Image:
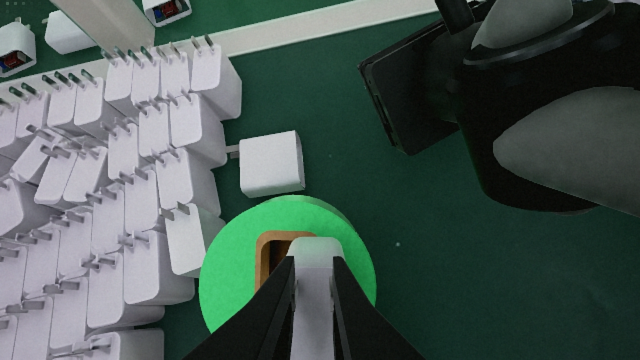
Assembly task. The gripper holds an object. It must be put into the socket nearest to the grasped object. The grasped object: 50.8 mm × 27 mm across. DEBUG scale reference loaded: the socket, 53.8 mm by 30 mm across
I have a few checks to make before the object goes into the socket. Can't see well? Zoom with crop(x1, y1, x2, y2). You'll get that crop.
crop(190, 140, 410, 360)
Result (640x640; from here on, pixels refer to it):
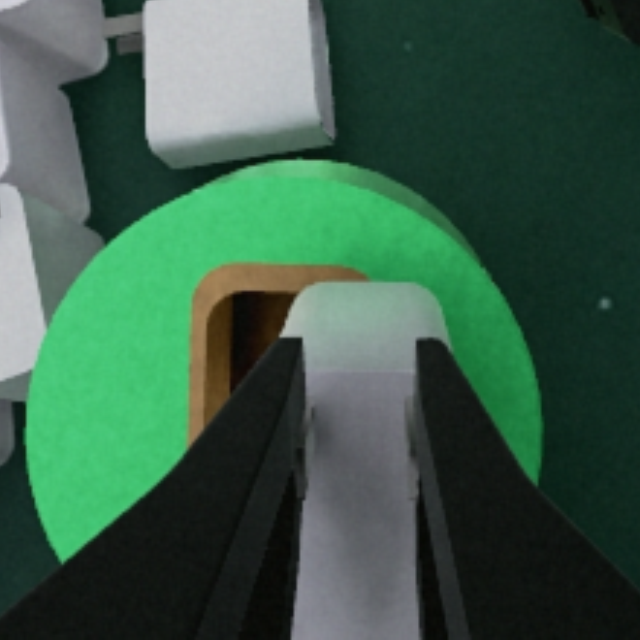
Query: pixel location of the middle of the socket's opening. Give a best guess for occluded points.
(283, 435)
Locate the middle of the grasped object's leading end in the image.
(365, 422)
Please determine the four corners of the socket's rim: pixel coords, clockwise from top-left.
(207, 289), (368, 294), (359, 580), (199, 575)
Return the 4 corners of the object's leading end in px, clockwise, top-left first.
(290, 280), (443, 281), (440, 563), (289, 562)
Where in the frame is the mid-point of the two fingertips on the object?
(360, 378)
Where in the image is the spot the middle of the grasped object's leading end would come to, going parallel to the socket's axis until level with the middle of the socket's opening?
(366, 407)
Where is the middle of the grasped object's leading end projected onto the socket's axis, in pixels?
(278, 452)
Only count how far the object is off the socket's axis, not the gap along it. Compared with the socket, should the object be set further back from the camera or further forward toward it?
Further back
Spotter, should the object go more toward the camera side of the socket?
No
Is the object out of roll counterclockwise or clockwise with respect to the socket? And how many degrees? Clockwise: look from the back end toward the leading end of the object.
counterclockwise, 1°
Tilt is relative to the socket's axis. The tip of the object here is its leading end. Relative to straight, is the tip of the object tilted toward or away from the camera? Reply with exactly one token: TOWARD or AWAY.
TOWARD
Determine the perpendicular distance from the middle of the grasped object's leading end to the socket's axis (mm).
16.4 mm
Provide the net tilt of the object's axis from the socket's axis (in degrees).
2°
